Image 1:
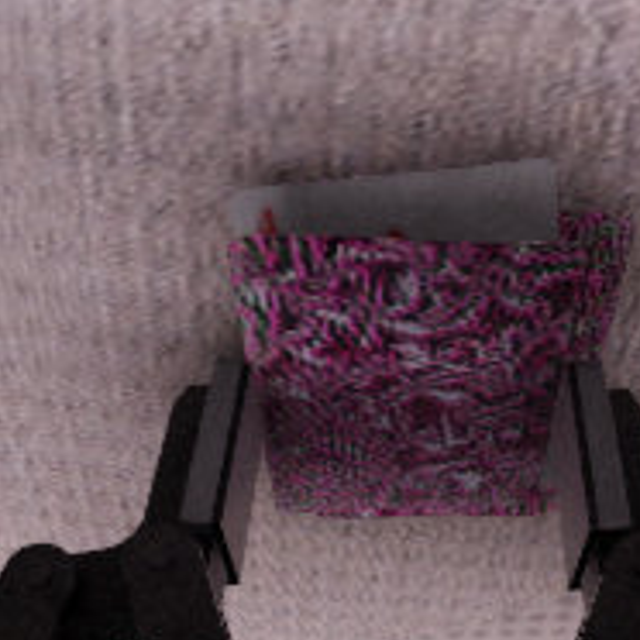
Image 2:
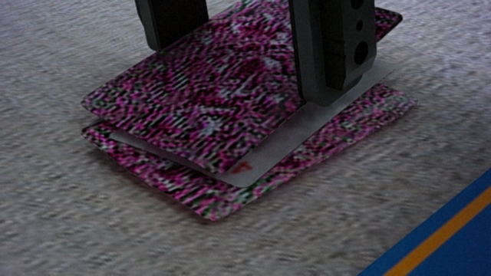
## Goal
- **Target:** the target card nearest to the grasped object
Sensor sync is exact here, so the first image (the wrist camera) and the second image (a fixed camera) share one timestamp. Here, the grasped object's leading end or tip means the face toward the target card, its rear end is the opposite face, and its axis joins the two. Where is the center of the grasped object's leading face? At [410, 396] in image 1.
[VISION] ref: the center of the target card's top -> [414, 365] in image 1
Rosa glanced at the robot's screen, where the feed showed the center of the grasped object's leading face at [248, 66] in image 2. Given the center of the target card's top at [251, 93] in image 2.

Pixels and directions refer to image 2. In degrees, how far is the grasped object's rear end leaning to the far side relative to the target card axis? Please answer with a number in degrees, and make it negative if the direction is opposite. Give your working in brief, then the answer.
Leading end at [248, 66]
10 mm back along its center line: [244, 37]
If it were straight, that would be at [247, 35]
The difference has a component of 1.9 px to the near side
At about 1.26 px/mm, that's 1.9 / 1.26 = 1.5 mm
Its rear end leans asin(1.5 / 10) = 9° that way, so its leading end points to the far side
Final answer: -9

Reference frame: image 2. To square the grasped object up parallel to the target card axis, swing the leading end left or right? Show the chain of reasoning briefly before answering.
Leading end at [248, 66]
10 mm back along its center line: [244, 37]
If it were straight, that would be at [247, 35]
The difference has a component of 3.6 px left
At about 3.38 px/mm, that's 3.6 / 3.38 = 1.1 mm
Its rear end leans asin(1.1 / 10) = 6° that way, so its leading end points right
Final answer: left

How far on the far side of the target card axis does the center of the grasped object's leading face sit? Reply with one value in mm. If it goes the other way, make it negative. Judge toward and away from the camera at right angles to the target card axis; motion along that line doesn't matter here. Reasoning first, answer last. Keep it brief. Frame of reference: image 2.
Image 2: leading end at [248, 66], target card at [251, 93]
Image 1: leading end at [410, 396], target card at [414, 365]
Let g be the gap along the axis, d the offset away from image 2's camera, and s the offset to the right in image 2
s ≈ -0.5 mm
In image 2 it looks 8.2 mm out along the axis: 0.9 g + 0.44 d = 8.2
In image 1 it looks 5.8 mm out along the axis: 0.68 g - 0.55 d - 0.49 s = 5.8
Solving: g = 8.8 mm, d = 0.7 mm
Final answer: +0.7

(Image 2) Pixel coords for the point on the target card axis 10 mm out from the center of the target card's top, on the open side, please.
[250, 63]

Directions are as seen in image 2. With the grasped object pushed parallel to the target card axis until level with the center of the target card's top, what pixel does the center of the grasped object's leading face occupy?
[249, 92]

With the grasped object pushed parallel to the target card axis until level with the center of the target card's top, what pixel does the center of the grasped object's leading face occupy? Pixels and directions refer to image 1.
[410, 365]

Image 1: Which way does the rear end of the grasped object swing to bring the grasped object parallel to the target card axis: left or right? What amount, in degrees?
left, 1 degree
